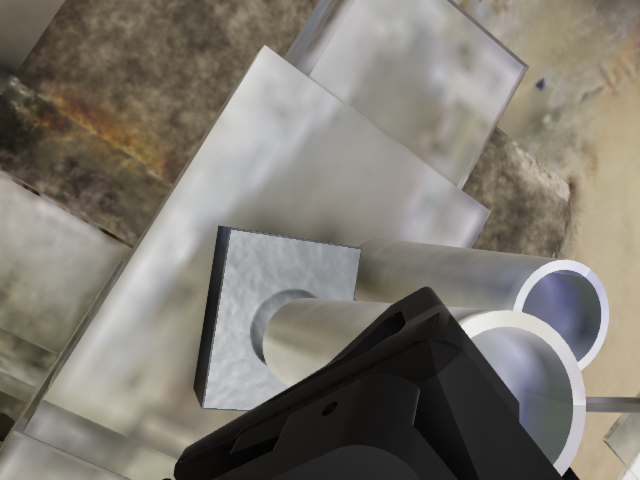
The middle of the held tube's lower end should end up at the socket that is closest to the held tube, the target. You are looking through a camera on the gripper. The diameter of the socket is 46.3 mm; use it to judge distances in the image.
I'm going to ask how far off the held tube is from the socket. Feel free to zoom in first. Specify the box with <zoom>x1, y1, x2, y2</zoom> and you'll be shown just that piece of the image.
<zoom>190, 260, 380, 450</zoom>
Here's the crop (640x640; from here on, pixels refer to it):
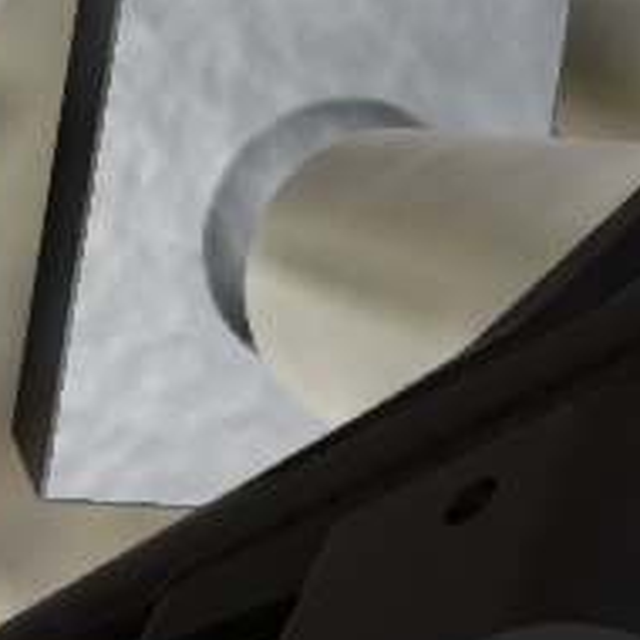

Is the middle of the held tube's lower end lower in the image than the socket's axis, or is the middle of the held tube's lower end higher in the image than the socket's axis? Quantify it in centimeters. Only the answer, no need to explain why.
lower, 0.07 cm

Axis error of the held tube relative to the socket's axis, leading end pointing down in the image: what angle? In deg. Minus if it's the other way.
7.4

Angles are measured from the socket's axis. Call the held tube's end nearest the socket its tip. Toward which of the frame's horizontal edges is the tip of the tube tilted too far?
Toward the bottom edge
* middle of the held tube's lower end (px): [393, 280]
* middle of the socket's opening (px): [341, 237]
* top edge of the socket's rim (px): [341, 96]
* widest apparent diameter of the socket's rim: 287 px
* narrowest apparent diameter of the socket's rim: 265 px
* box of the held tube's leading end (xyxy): [244, 128, 535, 435]
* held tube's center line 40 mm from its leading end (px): [480, 308]
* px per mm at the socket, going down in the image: 6.0
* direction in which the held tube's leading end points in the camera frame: [-0.31, 0.08, 0.95]
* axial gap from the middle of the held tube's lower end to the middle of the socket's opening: 2.93 cm
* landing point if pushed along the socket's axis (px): [339, 241]
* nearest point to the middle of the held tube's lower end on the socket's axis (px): [395, 275]
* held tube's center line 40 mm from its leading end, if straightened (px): [485, 347]
